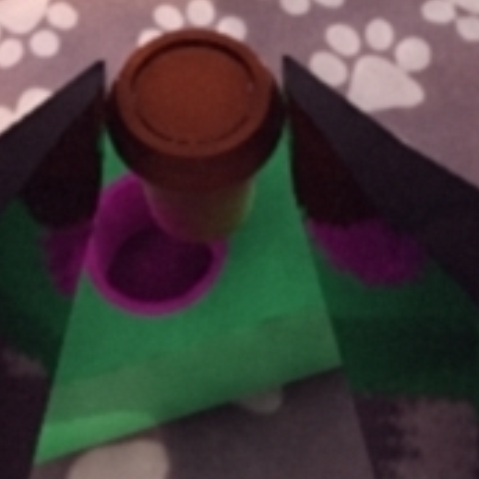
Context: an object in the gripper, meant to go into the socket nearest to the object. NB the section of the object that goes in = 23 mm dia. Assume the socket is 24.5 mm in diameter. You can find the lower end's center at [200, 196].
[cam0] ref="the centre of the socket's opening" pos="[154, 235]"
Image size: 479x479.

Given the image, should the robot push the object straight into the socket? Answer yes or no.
No. Shift the object 10 mm left and 2 mm toward the camera. Then push it straight in.
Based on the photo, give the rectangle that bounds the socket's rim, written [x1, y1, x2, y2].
[92, 176, 217, 302]
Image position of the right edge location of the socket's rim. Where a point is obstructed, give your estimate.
[216, 225]
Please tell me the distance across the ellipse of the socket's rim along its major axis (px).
129 px
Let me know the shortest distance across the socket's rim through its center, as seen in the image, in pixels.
123 px
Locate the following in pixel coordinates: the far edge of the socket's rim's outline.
[147, 176]
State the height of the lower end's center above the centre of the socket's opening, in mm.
8 mm
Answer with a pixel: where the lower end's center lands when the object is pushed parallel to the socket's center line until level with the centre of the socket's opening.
[202, 217]
